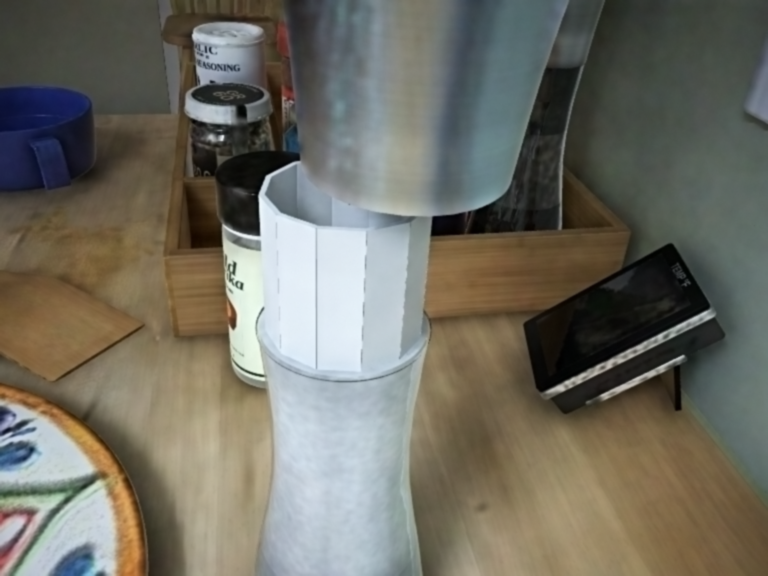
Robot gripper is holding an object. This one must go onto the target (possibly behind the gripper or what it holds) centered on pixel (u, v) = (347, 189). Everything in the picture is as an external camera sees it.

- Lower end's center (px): (406, 164)
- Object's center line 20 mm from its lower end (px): (414, 77)
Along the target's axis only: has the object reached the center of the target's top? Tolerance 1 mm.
No
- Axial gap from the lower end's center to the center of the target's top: 0.0097 m
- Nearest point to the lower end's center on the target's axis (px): (348, 151)
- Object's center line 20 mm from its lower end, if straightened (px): (412, 76)
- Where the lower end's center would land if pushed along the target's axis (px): (403, 203)
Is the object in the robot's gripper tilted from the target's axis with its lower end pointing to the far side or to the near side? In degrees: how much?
Far side, 3°
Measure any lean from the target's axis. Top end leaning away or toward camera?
toward
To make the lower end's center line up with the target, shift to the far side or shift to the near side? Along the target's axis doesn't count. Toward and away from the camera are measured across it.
Far side
